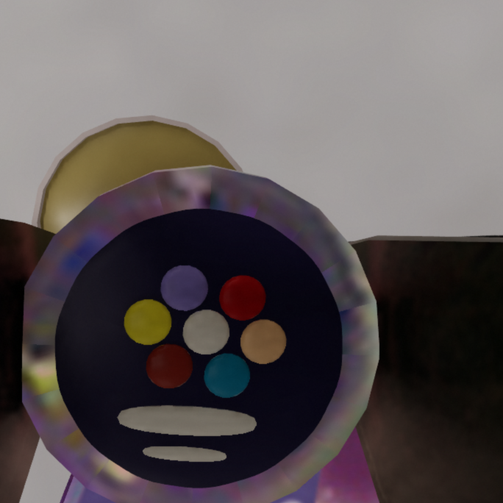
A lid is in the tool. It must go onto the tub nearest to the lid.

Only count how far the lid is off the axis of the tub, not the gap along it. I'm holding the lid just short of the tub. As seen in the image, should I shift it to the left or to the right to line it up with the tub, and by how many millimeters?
To the left, 11.0 mm
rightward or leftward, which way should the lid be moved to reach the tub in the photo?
leftward
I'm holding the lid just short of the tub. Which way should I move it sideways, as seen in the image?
Left.
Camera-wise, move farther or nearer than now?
Nearer
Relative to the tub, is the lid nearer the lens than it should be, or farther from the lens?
Farther
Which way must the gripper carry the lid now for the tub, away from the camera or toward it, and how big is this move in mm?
Toward the camera, 7.7 mm.
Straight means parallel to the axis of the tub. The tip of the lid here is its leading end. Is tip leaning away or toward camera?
away
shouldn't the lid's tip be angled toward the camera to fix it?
yes
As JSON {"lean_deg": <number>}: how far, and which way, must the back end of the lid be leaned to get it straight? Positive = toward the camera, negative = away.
{"lean_deg": -2}
